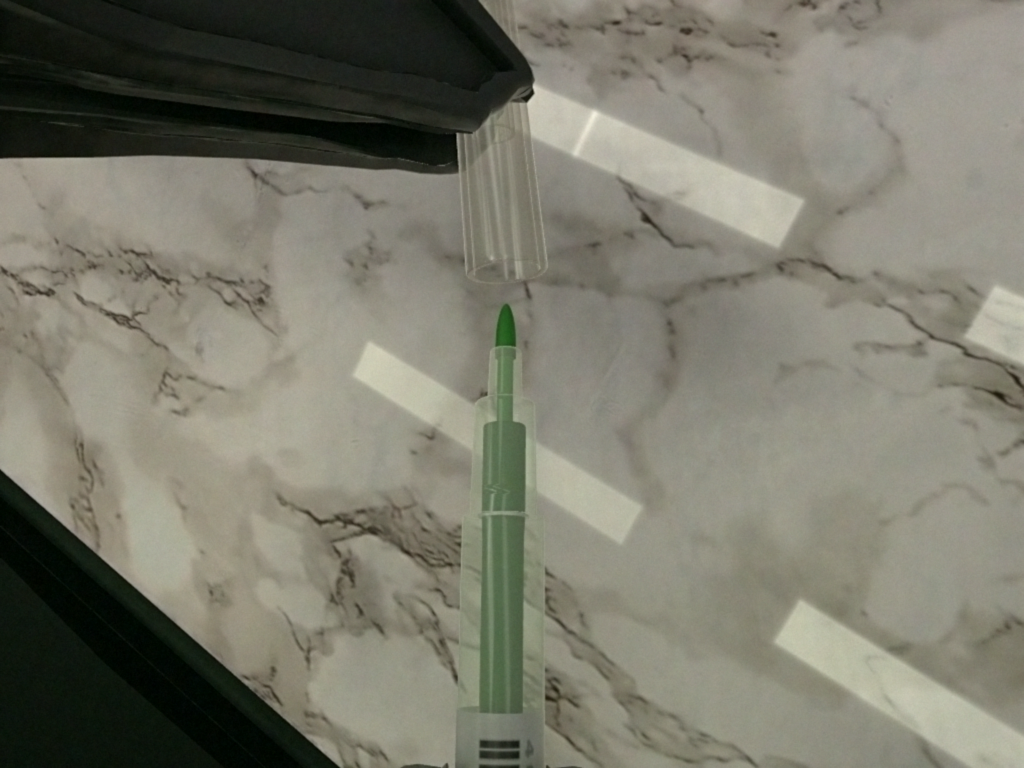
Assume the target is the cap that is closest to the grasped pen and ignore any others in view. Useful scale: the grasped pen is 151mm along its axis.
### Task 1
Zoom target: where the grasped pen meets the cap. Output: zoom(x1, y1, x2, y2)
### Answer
zoom(320, 240, 580, 500)
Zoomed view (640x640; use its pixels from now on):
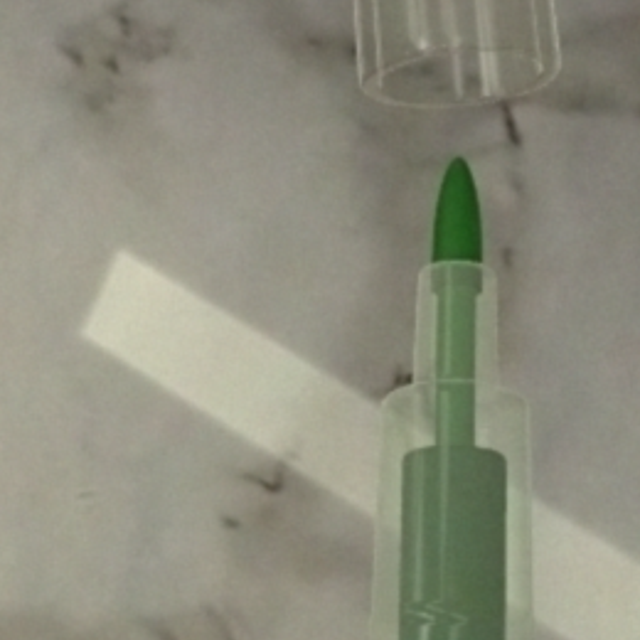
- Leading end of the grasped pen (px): (458, 156)
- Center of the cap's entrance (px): (460, 78)
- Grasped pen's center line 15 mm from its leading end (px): (455, 438)
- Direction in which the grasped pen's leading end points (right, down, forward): [0.01, -0.96, 0.28]
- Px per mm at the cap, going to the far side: 5.6
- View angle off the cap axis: 73°
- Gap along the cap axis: 4.2 mm
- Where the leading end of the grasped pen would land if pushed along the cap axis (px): (450, 78)
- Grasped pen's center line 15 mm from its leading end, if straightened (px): (487, 443)
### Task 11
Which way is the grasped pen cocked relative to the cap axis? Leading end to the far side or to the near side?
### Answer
Far side
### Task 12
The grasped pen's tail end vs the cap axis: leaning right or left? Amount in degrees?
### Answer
Left, 6°
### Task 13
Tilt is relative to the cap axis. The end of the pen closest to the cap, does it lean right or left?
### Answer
It leans right.
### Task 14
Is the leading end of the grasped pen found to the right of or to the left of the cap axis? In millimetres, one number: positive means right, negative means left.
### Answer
-0.5
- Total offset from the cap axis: 0.5 mm
